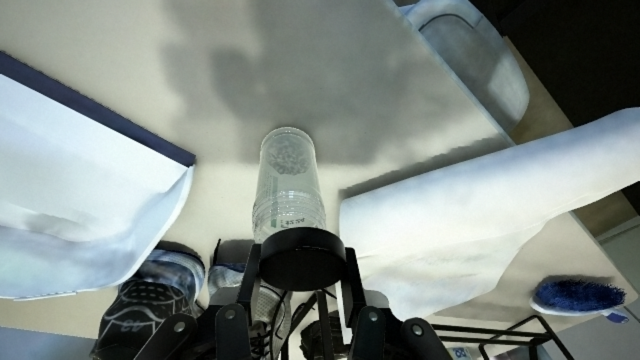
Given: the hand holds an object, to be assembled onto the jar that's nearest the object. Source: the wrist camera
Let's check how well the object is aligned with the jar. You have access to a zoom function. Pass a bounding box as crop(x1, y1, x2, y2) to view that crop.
crop(210, 150, 400, 340)
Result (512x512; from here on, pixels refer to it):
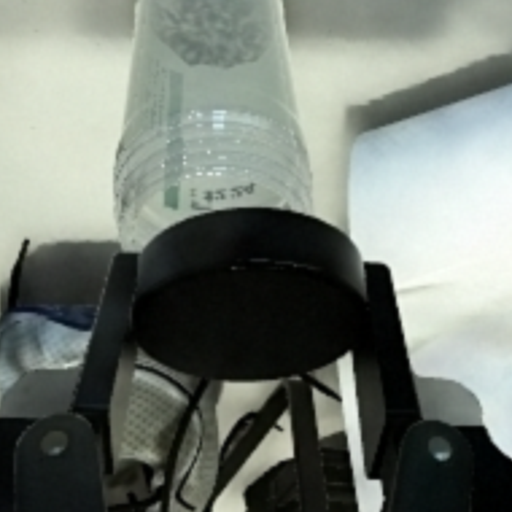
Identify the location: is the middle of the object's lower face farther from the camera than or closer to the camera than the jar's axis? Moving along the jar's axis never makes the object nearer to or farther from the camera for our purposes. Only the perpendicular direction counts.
farther
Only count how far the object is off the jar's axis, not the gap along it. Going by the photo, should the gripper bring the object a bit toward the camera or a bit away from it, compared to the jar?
A bit toward the camera, 3.6 mm.
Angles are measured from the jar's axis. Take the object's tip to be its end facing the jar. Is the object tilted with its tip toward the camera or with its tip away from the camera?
It's tilted 4° with its tip toward the camera.
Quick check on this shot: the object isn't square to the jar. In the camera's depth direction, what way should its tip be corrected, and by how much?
Away from the camera, 4°
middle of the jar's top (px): (215, 236)
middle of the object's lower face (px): (250, 275)
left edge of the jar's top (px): (117, 243)
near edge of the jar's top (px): (210, 169)
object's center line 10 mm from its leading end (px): (250, 317)
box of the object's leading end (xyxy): [135, 206, 363, 330]
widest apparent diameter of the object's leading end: 228 px
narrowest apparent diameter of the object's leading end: 124 px
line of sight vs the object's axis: 58°
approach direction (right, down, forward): [-0.11, -0.62, 0.78]
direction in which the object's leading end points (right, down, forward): [-0.05, -0.68, 0.73]
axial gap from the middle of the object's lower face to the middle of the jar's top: 8.5 mm
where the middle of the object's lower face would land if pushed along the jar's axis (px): (248, 244)
